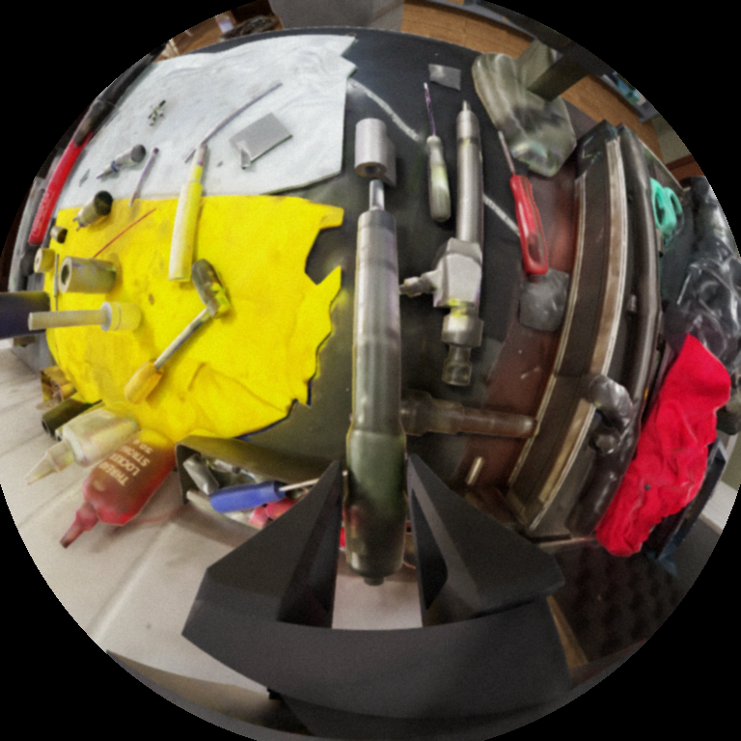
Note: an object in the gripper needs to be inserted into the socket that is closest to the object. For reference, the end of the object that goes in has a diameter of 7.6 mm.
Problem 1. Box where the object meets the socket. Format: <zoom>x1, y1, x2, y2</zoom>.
<zoom>330, 130, 430, 230</zoom>
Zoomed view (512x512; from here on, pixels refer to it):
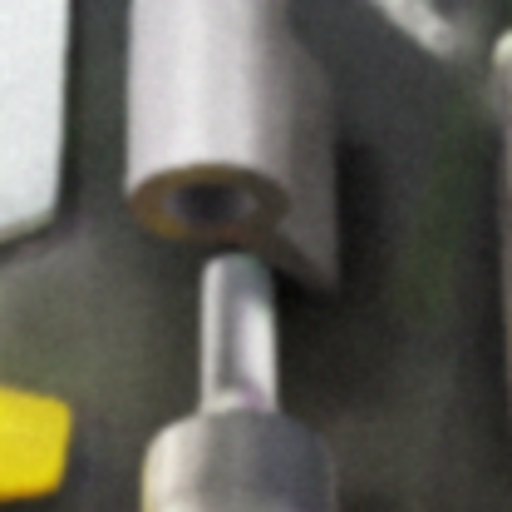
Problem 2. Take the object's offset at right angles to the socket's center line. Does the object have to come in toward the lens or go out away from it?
out
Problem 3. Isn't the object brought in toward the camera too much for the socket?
Yes
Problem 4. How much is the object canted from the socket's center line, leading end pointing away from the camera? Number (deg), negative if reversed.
16
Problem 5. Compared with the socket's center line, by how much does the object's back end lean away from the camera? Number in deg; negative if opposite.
-16
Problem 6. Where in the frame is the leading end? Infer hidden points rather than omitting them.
(237, 272)
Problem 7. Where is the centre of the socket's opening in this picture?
(209, 204)
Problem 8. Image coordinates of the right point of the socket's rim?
(255, 205)
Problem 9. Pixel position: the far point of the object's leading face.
(237, 293)
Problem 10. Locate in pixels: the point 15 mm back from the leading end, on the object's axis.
(238, 368)
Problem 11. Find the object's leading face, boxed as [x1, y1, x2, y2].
[205, 250, 270, 293]
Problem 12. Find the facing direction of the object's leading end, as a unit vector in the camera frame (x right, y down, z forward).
[0.00, -1.00, 0.08]
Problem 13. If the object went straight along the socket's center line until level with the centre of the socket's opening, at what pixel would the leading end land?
(237, 174)
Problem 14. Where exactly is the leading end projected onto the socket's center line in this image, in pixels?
(208, 300)
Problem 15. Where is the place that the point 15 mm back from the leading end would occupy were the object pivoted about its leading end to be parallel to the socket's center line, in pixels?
(238, 387)
